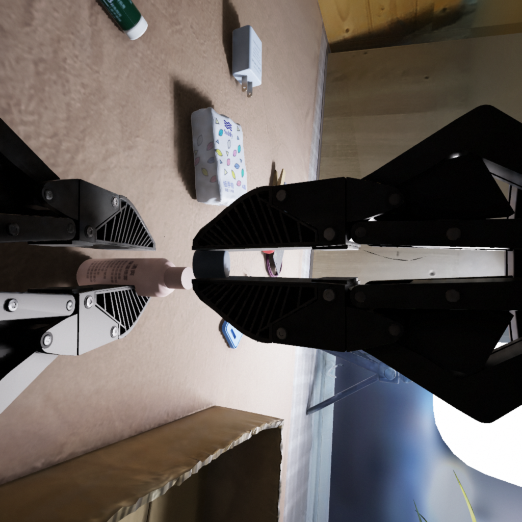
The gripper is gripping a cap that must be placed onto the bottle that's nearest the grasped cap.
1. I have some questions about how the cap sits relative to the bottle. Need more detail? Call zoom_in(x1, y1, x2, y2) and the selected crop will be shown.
zoom_in(160, 210, 260, 310)
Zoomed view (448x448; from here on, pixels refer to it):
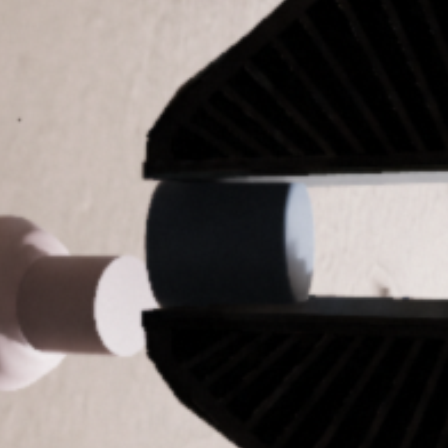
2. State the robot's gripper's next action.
Tilt the cap's back end 17° to the near side, pivoting on its leading end. Move the cap 6.9 mm toward the bottom of the picture and 4.5 mm to the far side. Then push it straight on.
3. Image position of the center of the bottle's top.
[127, 305]
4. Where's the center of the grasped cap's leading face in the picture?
[165, 244]
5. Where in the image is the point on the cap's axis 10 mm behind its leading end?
[255, 243]
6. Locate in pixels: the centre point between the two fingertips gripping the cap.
[220, 243]
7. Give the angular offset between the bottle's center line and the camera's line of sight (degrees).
52°
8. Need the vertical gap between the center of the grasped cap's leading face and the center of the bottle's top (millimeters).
8.4 mm
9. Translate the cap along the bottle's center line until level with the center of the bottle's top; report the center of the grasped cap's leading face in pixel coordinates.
[103, 244]
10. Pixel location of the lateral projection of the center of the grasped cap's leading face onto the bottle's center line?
[188, 307]
